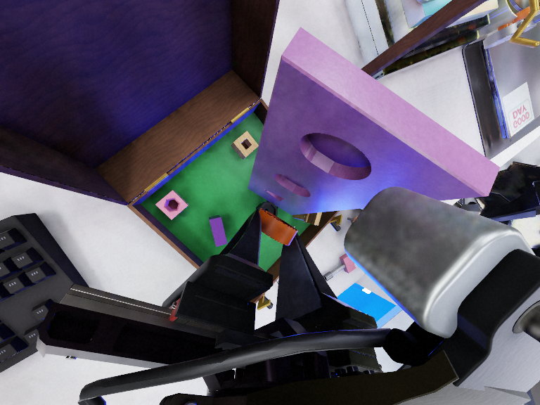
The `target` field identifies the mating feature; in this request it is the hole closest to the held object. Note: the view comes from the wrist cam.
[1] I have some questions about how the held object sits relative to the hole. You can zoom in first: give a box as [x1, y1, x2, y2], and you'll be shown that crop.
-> [230, 130, 350, 250]
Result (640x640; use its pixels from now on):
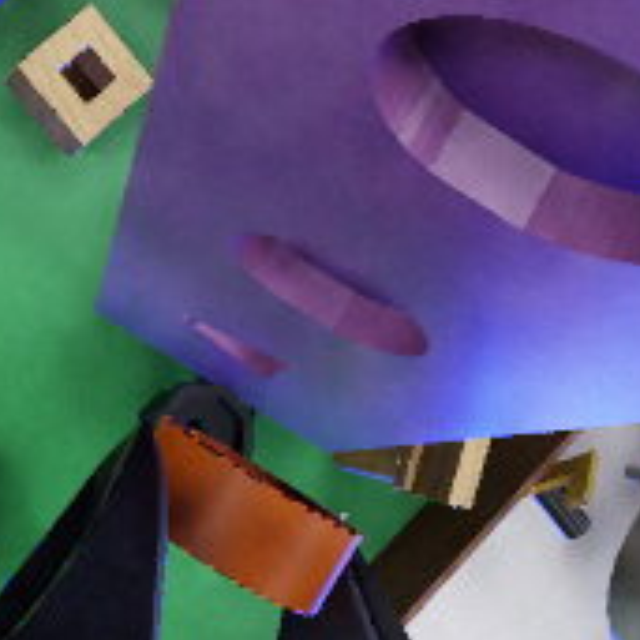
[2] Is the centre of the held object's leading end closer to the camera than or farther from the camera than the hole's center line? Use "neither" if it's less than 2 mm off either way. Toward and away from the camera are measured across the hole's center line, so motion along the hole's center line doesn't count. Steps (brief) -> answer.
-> Leading end at (263, 474), hole at (328, 297)
Gap along the axis ≈ 30.4 mm
Pushed straight in, it lands at (366, 295)
Its miss has a component of 19.9 px closer to the camera
Scale that way ≈ 1.82 px/mm
Offset = 19.9 / 1.82 = 10.9 mm
So: Closer
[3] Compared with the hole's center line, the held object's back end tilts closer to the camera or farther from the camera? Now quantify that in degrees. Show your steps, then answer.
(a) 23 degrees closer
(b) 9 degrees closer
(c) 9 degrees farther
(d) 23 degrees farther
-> If it were straight, the held object would be seen about 84° from end-on
It's seen about 93° from end-on
Its back end leans 93 - 84 = 9° farther from the camera, so its leading end points closer to the camera
So: c
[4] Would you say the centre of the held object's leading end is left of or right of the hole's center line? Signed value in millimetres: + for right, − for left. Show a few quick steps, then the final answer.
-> Leading end at (263, 474), hole at (328, 297)
Gap along the axis ≈ 30.4 mm
Pushed straight in, it lands at (366, 295)
Its miss has a component of 32.1 px right
Scale that way ≈ 6.59 px/mm
Offset = 32.1 / 6.59 = 4.9 mm
So: 4.9
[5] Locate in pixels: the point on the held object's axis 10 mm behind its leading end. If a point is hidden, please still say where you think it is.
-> (226, 533)
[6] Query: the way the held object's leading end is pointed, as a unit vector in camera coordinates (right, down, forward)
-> [0.52, -0.85, -0.01]
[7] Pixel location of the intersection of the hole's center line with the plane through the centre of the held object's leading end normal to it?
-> (230, 463)
